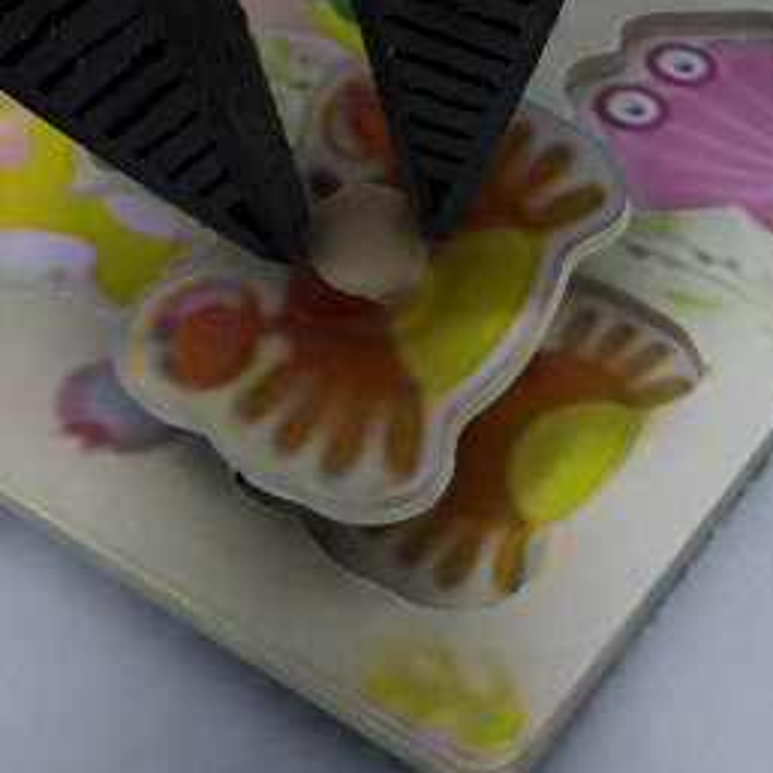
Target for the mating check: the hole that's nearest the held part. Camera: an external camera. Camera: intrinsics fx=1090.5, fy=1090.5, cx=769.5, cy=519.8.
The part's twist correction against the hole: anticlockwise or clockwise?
The twist correction is clockwise.

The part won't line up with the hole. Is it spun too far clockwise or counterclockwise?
It's spun 4° too far counterclockwise.

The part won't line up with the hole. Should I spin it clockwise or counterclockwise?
Spin it 4° clockwise.

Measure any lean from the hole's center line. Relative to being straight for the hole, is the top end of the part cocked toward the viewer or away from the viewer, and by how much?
Toward the viewer, 13°

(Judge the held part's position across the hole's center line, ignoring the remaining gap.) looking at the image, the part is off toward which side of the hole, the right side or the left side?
the left side

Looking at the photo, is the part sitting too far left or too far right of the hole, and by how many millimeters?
Too far left, 9.7 mm

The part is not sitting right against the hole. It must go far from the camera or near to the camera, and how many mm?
Near to the camera, by 5.2 mm.

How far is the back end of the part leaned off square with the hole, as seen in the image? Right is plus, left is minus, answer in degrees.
-10°

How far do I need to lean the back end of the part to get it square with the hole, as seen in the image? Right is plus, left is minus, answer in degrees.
10°
